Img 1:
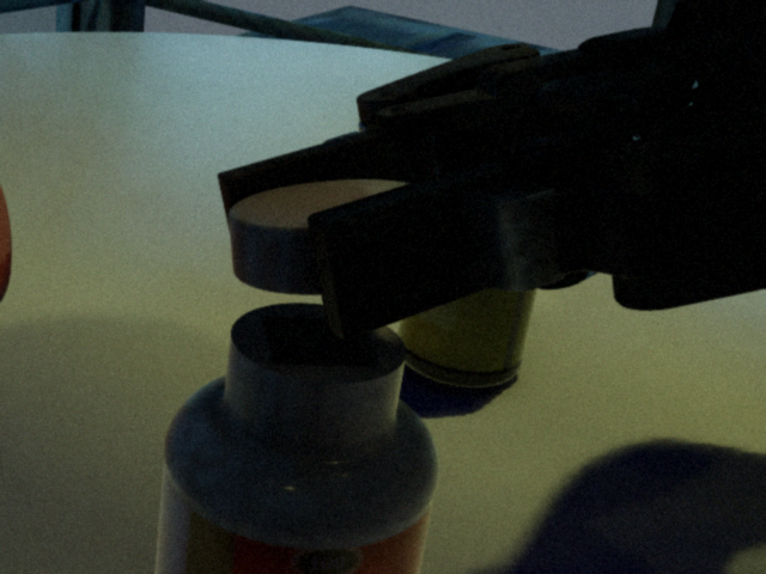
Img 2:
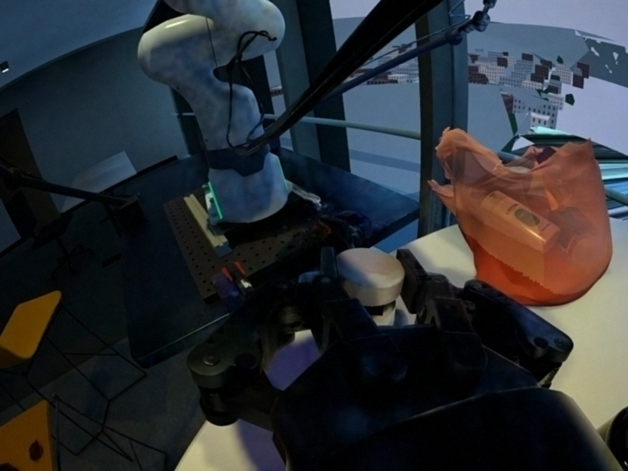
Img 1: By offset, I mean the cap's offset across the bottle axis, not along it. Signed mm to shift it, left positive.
1.6 mm
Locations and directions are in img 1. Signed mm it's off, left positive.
-1.6 mm
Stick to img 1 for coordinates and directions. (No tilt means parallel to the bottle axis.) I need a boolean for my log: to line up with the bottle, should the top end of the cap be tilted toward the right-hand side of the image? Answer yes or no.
yes
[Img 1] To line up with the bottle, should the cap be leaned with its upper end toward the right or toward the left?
Its upper end should be leaned toward the right.
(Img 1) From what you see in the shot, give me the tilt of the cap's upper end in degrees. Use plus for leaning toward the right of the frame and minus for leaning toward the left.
-12°
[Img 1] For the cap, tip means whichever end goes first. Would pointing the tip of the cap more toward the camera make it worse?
Yes
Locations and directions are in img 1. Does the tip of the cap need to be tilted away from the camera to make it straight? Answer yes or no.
yes
